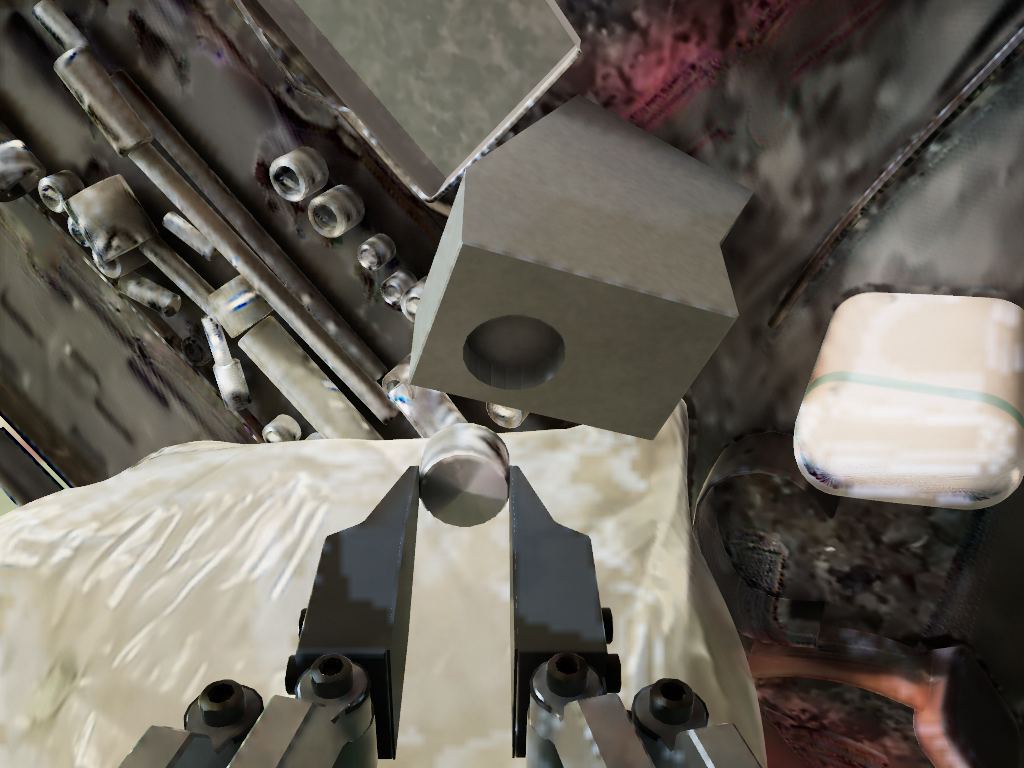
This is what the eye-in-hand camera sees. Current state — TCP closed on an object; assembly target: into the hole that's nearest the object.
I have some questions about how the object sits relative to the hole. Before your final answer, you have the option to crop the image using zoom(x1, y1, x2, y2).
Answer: zoom(300, 220, 650, 570)
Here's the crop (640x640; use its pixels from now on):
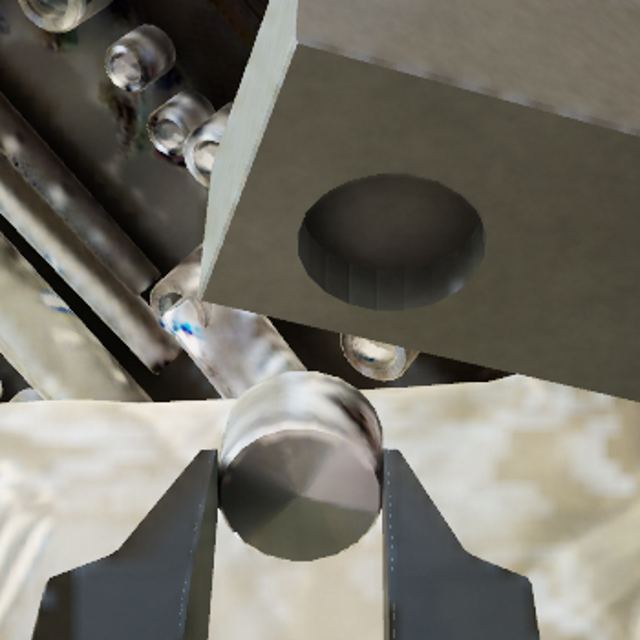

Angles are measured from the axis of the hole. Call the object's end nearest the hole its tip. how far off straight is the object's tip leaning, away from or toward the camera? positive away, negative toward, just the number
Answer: +18°

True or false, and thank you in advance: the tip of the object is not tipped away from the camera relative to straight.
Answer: False

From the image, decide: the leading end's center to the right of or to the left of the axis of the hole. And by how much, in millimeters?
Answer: 10.0 mm left

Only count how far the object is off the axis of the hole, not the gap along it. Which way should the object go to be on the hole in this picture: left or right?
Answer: right

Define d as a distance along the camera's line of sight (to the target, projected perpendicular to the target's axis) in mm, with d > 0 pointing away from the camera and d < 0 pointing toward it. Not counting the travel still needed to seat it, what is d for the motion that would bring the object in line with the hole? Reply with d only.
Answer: -7.5

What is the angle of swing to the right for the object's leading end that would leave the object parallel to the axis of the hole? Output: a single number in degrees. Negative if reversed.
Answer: 0

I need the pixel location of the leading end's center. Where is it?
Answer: (303, 437)

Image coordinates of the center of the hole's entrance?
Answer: (391, 245)

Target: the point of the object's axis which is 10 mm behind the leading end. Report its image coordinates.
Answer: (301, 486)

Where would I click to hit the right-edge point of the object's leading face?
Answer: (383, 438)

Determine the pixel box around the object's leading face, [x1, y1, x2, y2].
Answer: [223, 368, 382, 503]

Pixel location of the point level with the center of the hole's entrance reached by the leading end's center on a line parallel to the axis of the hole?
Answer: (309, 287)

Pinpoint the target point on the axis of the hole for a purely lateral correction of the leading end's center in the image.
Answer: (393, 394)
